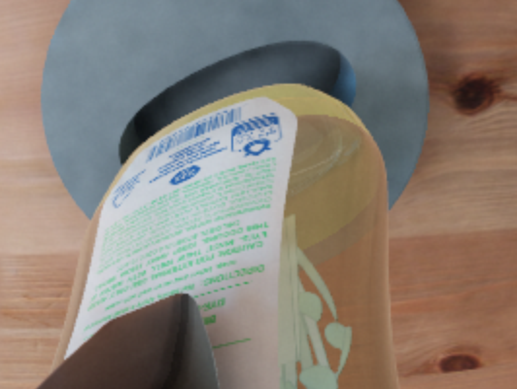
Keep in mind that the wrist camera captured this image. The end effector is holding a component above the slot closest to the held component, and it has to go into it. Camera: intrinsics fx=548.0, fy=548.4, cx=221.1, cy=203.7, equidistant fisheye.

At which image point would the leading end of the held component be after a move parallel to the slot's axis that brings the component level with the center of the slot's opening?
(231, 141)

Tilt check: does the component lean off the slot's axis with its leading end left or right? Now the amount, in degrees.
right, 1°

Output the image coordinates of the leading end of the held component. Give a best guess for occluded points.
(230, 159)

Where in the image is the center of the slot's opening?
(234, 121)

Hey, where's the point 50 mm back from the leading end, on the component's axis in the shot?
(224, 264)

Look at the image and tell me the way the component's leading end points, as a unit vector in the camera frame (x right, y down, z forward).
[0.04, -0.50, 0.86]

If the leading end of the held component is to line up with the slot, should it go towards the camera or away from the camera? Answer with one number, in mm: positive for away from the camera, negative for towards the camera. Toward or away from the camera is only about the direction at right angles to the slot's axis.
-6.6

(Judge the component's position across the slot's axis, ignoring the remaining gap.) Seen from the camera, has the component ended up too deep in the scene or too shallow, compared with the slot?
Too deep

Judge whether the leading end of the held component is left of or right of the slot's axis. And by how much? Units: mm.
left, 0.7 mm
